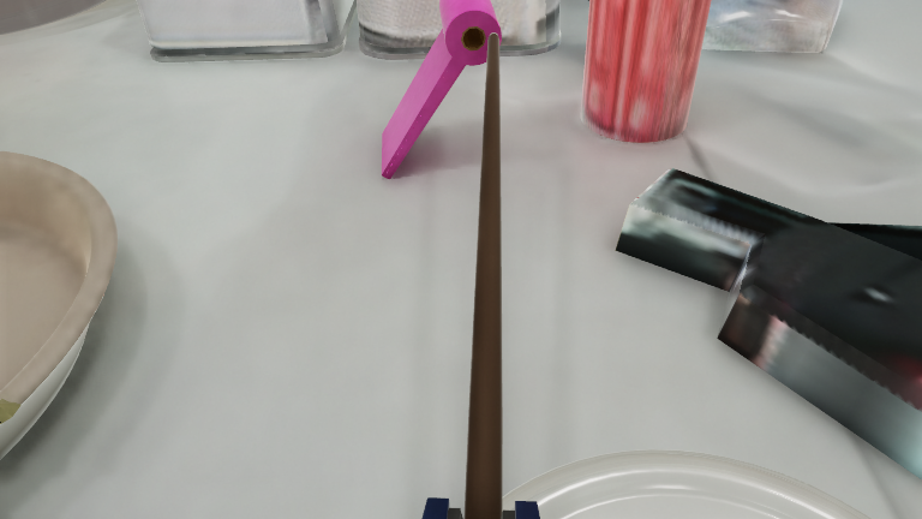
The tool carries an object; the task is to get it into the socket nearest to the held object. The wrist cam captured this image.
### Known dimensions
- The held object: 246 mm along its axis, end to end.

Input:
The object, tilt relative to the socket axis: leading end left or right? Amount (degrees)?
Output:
Right, 10 degrees
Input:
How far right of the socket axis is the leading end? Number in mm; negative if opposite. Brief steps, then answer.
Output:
Leading end at (493, 36), socket at (473, 38)
Gap along the axis ≈ 10.4 mm
Pushed straight in, it lands at (490, 26)
Its miss has a component of 19.8 px right
Scale that way ≈ 2.7 px/mm
Offset = 19.8 / 2.7 = 7.3 mm
Answer: 7.3
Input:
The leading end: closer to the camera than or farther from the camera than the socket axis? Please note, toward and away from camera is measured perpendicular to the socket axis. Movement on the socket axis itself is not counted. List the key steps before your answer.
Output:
Leading end at (493, 36), socket at (473, 38)
Gap along the axis ≈ 10.4 mm
Pushed straight in, it lands at (490, 26)
Its miss has a component of 6.5 px closer to the camera
Scale that way ≈ 2.62 px/mm
Offset = 6.5 / 2.62 = 2.5 mm
Answer: Closer
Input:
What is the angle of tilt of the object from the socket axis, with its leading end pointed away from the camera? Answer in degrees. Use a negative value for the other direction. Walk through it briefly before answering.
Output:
If it were straight, the object would be seen about 22° from end-on
It's seen about 30° from end-on
Its tail end leans 30 - 22 = 8° farther from the camera, so its leading end points closer to the camera
Answer: -8
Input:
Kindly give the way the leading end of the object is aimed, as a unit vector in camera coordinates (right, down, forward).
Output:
[0.04, -0.75, 0.66]
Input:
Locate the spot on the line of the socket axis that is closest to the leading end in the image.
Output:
(476, 49)
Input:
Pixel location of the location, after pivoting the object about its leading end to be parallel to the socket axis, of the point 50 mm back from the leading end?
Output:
(513, 97)
